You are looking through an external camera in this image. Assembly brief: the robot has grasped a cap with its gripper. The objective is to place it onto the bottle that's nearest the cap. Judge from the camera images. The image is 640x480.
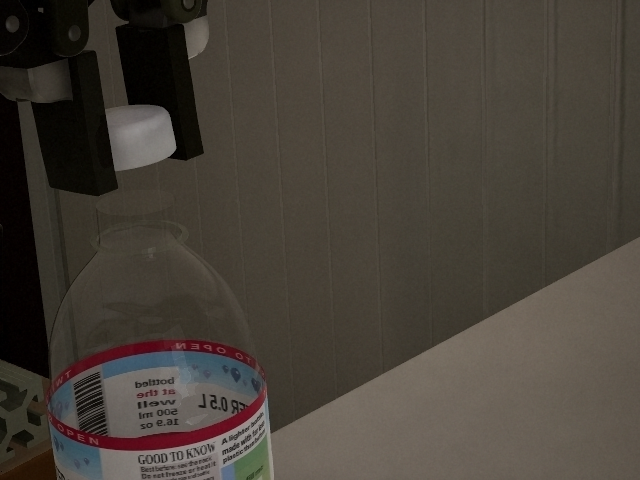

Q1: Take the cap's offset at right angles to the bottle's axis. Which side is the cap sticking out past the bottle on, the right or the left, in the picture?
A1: left
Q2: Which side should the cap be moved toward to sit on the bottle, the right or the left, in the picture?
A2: right
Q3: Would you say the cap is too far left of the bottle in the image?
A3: Yes
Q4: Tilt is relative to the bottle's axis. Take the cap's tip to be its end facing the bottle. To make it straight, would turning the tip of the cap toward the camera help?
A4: No
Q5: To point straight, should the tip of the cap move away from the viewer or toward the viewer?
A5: away
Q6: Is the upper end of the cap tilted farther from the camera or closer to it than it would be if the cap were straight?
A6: farther
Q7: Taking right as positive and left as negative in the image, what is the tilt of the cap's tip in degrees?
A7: 4°
